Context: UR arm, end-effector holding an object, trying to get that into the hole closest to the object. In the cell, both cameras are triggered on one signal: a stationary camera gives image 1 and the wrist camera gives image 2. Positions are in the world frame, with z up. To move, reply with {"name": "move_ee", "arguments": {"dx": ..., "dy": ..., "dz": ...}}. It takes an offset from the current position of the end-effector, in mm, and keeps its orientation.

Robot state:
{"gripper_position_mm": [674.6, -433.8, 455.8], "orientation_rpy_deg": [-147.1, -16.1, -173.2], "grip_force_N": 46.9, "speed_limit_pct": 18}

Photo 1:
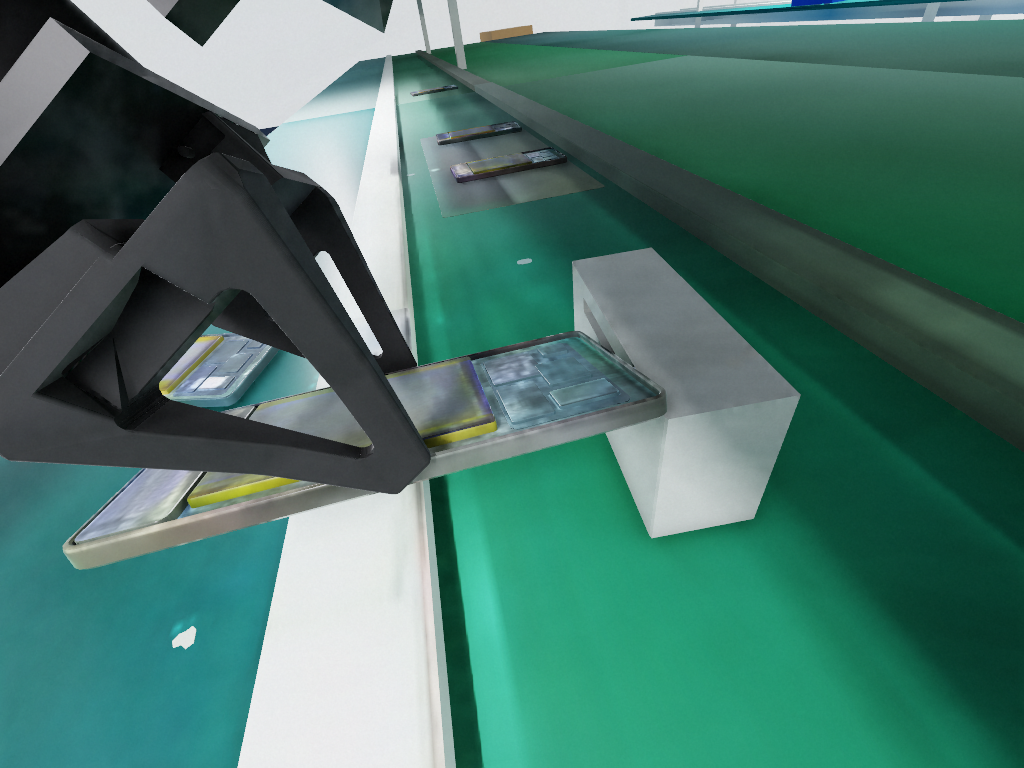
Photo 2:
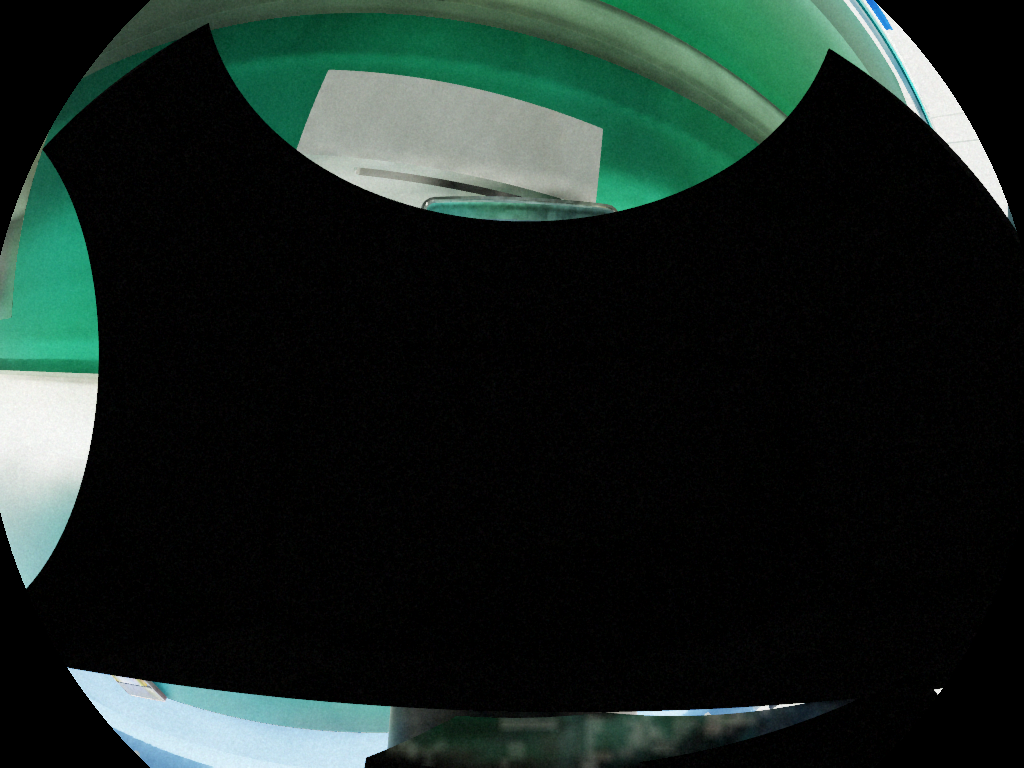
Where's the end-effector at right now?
[674.6, -433.8, 455.8]

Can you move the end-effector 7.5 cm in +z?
{"name": "move_ee", "arguments": {"dx": 0.0, "dy": 0.0, "dz": 75.0}}
